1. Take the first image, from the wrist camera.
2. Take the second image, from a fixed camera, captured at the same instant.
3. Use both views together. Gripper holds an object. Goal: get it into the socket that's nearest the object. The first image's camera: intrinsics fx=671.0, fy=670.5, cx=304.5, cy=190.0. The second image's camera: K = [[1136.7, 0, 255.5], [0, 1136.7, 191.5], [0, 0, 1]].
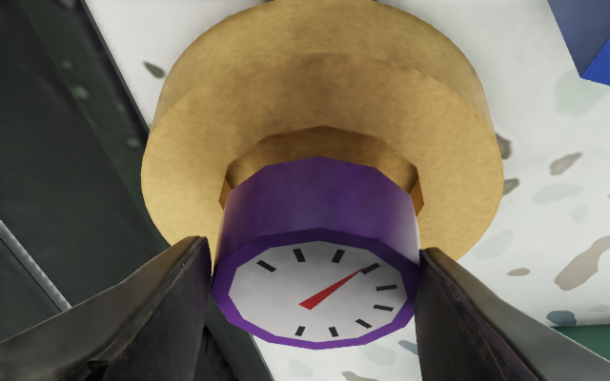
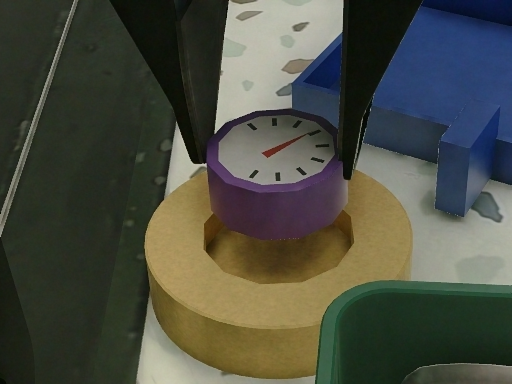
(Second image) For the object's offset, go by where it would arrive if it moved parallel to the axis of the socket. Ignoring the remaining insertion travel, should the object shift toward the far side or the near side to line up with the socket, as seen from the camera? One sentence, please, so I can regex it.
It should shift toward the near side.
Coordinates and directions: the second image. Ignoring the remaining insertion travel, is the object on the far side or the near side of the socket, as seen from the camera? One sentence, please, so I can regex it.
It is on the far side.
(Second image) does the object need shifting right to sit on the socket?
no
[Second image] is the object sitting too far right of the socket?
yes
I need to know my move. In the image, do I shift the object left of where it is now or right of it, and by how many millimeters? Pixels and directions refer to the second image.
Left of it, 1 mm
